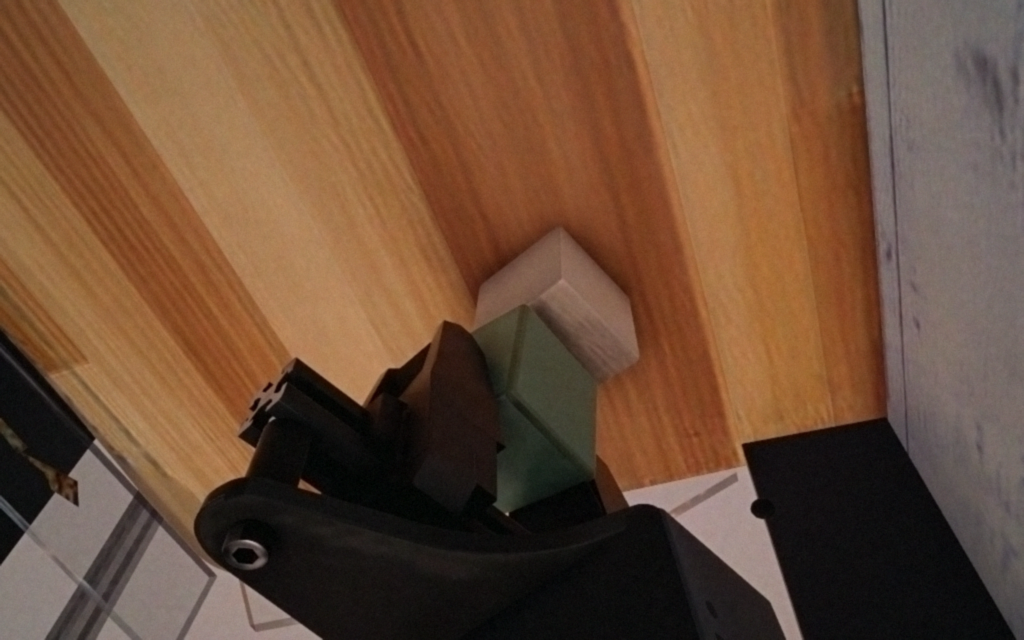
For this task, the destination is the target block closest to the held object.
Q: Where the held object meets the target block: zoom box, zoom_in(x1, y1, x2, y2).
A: zoom_in(280, 160, 720, 600)
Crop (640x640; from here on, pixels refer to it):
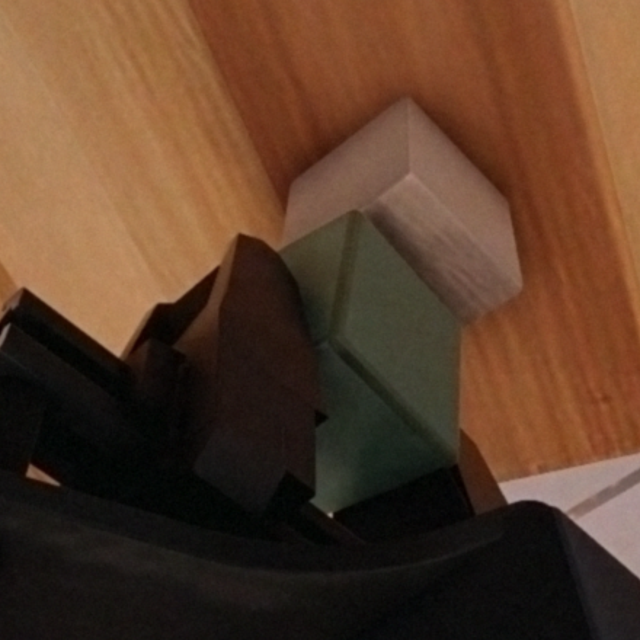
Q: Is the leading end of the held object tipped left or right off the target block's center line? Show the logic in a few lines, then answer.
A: Leading end at [337, 304]
20 mm back along its center line: [322, 396]
If it were straight, that would be at [331, 389]
The difference has a component of 9.7 px left
At about 6.89 px/mm, that's 9.7 / 6.89 = 1.4 mm
Its tail end leans asin(1.4 / 20) = 4° that way, so its leading end points right
Answer: right
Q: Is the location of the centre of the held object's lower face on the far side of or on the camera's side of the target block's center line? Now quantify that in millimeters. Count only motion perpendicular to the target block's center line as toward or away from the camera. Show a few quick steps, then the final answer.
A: Leading end at [337, 304], target block at [400, 282]
Gap along the axis ≈ 8.7 mm
Pushed straight on, it lands at [339, 272]
Its miss has a component of 8.3 px towards the camera
Scale that way ≈ 4.8 px/mm
Offset = 8.3 / 4.8 = 1.7 mm
Answer: camera's side, 1.7 mm
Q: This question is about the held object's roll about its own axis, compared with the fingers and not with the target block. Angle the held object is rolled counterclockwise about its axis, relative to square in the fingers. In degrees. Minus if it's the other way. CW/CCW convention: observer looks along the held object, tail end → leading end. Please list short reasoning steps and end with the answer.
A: Across its leading end, its midline runs from [266, 339] to [413, 266]
Square in the fingers, that would run from [272, 344] to [408, 260]
So it's rolled about 5° clockwise
Answer: -5
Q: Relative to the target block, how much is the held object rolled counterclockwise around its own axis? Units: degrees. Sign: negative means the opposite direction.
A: -5
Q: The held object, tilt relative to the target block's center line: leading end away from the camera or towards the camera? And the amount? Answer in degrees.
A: towards, 4°
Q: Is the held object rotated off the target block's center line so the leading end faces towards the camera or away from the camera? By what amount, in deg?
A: towards, 4°
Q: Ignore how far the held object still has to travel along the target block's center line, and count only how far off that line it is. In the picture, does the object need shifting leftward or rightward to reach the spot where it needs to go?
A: It needs shifting rightward.
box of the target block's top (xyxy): [274, 173, 526, 376]
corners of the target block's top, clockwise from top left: [274, 271], [410, 173], [526, 292], [391, 376]
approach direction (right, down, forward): [0.04, -0.56, 0.83]
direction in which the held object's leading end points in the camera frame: [0.11, -0.62, 0.78]
